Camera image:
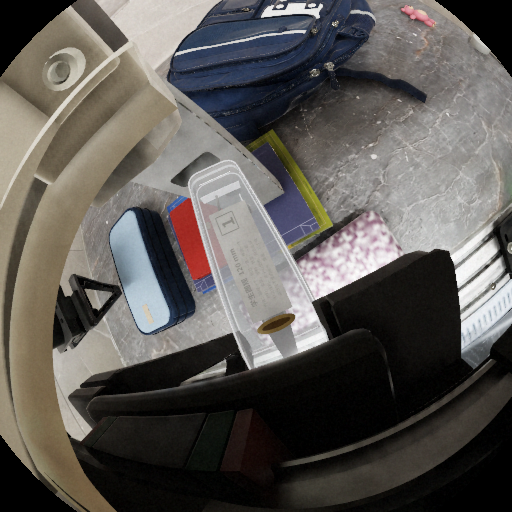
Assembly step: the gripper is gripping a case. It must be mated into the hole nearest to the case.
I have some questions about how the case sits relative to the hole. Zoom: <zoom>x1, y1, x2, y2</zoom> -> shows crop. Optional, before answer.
<zoom>80, 50, 380, 350</zoom>
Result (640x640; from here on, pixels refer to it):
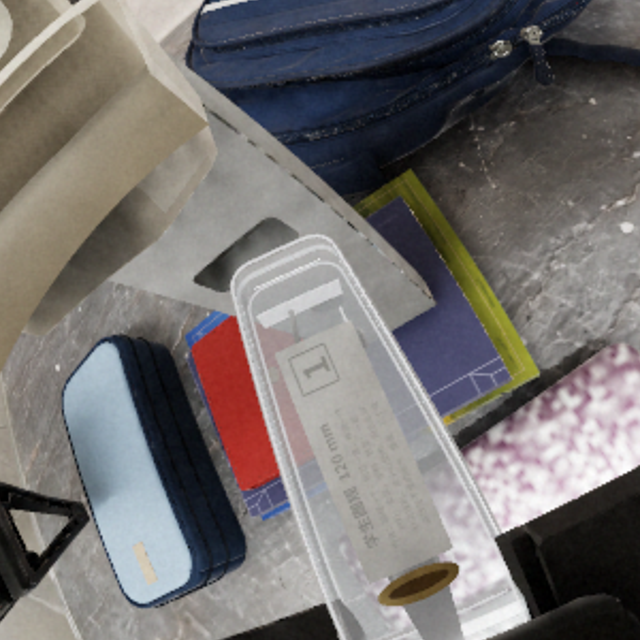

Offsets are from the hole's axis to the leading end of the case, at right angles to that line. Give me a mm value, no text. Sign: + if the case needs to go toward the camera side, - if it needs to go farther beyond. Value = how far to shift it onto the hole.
-8.2

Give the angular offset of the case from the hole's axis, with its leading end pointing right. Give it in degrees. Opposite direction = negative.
+1.1

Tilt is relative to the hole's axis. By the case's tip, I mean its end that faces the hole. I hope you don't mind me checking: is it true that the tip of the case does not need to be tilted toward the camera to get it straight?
No

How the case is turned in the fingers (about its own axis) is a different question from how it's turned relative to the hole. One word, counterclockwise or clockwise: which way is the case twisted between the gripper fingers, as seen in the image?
clockwise

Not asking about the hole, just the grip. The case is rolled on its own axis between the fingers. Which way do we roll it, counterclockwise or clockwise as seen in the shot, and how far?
Counterclockwise, 10.4°

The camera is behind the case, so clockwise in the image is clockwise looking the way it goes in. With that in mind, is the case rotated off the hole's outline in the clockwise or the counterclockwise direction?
It's rotated off in the clockwise direction.

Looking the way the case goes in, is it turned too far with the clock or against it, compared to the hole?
With it

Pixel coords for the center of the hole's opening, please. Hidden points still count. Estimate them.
(245, 257)

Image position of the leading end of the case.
(281, 260)

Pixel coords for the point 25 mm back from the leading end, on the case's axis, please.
(311, 332)

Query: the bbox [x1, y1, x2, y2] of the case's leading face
[229, 225, 328, 292]

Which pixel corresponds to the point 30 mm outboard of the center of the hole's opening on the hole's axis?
(278, 337)

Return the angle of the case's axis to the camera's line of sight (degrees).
54.2

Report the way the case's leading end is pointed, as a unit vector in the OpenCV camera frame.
[-0.40, -0.90, 0.18]

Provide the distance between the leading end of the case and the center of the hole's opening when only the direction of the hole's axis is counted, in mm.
11.8

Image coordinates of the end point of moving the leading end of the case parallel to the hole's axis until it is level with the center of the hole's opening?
(268, 230)

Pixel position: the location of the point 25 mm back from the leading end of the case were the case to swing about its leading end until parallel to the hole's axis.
(314, 333)

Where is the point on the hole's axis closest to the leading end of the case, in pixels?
(257, 286)
